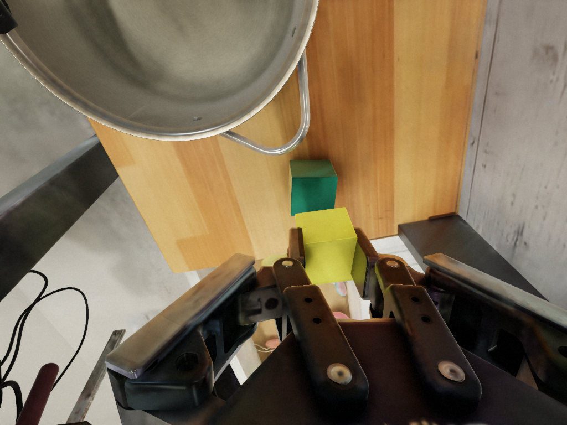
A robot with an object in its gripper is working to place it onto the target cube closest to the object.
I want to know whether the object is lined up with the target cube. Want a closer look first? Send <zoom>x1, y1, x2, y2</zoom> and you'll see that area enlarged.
<zoom>250, 160, 380, 290</zoom>
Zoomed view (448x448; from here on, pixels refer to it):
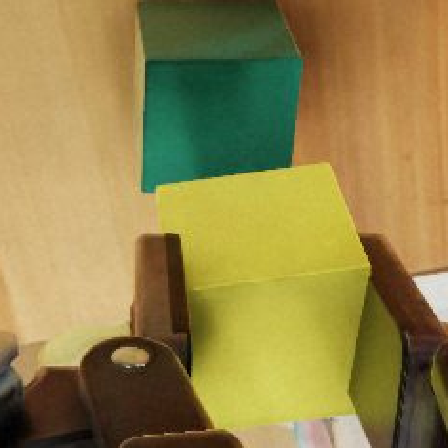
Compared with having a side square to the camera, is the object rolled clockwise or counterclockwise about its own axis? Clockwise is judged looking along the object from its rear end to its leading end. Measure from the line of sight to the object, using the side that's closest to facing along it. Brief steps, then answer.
Across its leading end, its midline runs from (165, 253) to (332, 231)
Square to the camera, that would run from (166, 261) to (331, 223)
So it's rolled about 7° clockwise
Answer: clockwise
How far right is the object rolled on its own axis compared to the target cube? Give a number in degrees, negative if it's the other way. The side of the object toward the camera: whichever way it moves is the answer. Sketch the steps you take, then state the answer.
Across its leading end, its midline runs from (165, 253) to (332, 231)
Matched to the target cube, that would run from (164, 243) to (331, 241)
So it's rolled about 9° left
Answer: -9
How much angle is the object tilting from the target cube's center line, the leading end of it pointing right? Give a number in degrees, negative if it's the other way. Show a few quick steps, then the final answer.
Leading end at (248, 242)
20 mm back along its center line: (266, 316)
If it were straight, that would be at (267, 317)
The difference has a component of 1.0 px left
At about 6.44 px/mm, that's 1.0 / 6.44 = 0.2 mm
Its rear end leans asin(0.2 / 20) = 1° that way, so its leading end points right
Answer: 1
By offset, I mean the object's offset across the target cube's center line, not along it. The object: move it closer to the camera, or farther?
Closer
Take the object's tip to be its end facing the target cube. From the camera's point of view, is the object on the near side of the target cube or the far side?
The far side.
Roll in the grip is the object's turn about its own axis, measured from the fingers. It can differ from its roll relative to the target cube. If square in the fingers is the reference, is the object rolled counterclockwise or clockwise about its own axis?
counterclockwise
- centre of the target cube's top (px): (220, 129)
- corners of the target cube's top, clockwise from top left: (144, 60), (305, 58), (289, 193), (140, 195)
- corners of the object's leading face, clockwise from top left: (154, 184), (329, 160), (334, 296), (174, 317)
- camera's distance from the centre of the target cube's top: 20.0 cm
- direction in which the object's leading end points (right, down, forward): [-0.03, -0.53, 0.85]
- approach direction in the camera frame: [-0.04, -0.53, 0.85]
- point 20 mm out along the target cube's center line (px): (234, 186)
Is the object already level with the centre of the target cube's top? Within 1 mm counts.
no
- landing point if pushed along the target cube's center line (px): (228, 162)
